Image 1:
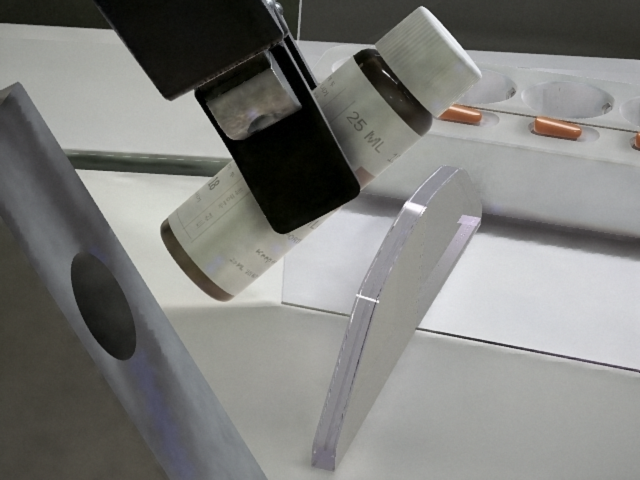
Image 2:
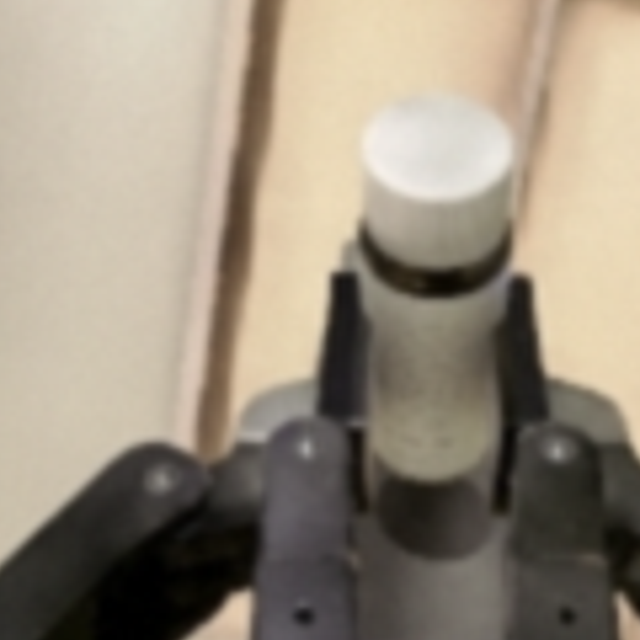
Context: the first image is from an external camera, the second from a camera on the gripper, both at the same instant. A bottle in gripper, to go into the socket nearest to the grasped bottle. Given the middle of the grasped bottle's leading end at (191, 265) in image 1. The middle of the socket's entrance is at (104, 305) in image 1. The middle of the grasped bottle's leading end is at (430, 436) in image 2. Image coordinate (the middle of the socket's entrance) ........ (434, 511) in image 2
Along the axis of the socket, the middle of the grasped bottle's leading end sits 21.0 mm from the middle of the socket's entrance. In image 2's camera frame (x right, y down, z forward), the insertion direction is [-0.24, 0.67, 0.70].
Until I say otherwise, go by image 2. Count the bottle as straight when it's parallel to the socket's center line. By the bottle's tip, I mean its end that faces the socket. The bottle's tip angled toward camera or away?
away

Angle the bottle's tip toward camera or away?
toward

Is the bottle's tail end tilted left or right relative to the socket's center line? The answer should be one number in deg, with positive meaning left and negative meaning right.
8

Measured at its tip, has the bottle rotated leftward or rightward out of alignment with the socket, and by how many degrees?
Rightward, 8°

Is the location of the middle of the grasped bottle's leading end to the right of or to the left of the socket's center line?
left
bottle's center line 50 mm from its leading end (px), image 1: (357, 122)
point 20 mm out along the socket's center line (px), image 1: (178, 271)
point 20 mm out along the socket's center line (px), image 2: (456, 451)
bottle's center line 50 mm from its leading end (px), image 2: (434, 276)
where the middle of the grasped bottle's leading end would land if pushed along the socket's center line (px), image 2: (408, 500)
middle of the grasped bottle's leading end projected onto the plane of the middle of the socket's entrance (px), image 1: (113, 301)

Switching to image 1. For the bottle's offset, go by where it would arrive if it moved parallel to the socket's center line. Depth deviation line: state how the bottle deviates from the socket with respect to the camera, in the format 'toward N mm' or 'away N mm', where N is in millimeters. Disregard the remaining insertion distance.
away 6 mm
